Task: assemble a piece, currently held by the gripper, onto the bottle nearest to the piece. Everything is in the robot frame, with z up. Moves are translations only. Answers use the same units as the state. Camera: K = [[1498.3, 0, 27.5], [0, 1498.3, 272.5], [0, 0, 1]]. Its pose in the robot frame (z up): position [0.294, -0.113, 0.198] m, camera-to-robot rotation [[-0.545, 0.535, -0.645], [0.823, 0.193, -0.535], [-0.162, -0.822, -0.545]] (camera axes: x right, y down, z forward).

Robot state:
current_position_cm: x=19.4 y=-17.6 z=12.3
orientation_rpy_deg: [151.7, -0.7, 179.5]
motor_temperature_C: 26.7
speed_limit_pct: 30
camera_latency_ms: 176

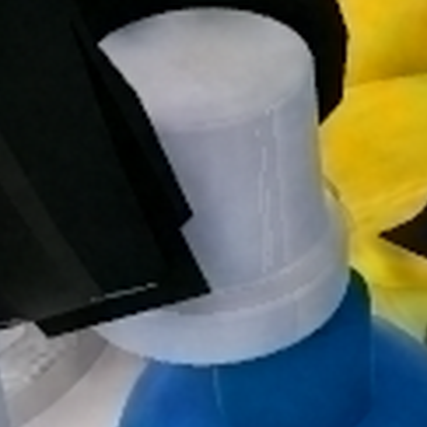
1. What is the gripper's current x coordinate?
19.4
